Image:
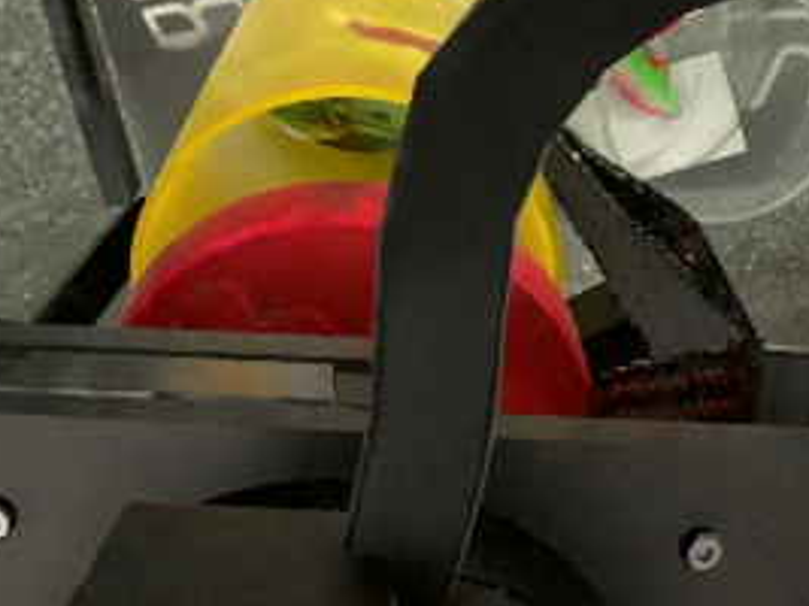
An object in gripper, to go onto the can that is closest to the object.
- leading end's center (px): (345, 398)
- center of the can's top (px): (346, 294)
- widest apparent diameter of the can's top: 436 px
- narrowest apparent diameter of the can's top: 373 px
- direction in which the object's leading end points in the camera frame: [0.03, -0.60, 0.80]
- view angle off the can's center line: 32°
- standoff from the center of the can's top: 15 mm
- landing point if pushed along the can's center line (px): (348, 352)
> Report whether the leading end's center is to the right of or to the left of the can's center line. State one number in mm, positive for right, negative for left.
1
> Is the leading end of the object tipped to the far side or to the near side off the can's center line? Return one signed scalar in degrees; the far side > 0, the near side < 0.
0
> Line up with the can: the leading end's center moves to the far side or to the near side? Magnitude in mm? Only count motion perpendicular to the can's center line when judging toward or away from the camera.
near side, 13 mm
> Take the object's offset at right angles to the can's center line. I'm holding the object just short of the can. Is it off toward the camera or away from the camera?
It's off away from the camera.
